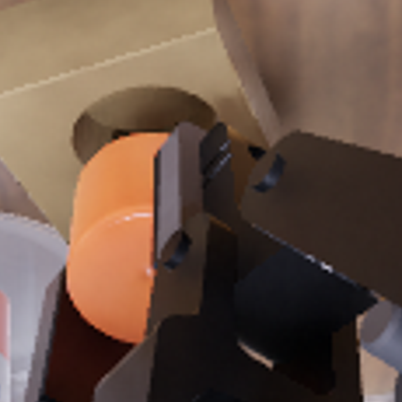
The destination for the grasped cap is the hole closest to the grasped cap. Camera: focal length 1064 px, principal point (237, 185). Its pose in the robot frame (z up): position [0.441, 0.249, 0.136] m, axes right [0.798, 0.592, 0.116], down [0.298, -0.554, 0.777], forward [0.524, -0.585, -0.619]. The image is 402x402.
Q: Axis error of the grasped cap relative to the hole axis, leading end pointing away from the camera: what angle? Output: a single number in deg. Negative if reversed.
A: 22
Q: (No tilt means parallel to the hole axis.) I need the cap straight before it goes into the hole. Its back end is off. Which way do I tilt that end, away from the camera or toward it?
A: Away from the camera.
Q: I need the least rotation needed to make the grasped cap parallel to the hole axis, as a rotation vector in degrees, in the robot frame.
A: [16, 15, 0]
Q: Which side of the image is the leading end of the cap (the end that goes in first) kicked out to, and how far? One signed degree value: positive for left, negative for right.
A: -3°
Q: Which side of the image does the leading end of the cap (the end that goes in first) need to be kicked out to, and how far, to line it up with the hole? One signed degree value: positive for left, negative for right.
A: 3°
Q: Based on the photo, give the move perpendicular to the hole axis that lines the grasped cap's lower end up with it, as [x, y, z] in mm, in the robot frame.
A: [0.3, -0.2, 0.0]
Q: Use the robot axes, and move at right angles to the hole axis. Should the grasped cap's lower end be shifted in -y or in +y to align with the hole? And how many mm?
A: -y, 0.2 mm
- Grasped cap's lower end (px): (152, 200)
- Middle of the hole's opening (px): (147, 138)
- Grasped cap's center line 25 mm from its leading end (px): (151, 281)
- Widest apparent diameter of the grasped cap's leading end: 154 px
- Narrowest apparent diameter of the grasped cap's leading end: 131 px
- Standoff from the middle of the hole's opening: 15.1 mm
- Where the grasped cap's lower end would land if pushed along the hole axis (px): (147, 137)
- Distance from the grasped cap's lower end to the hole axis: 0.3 mm
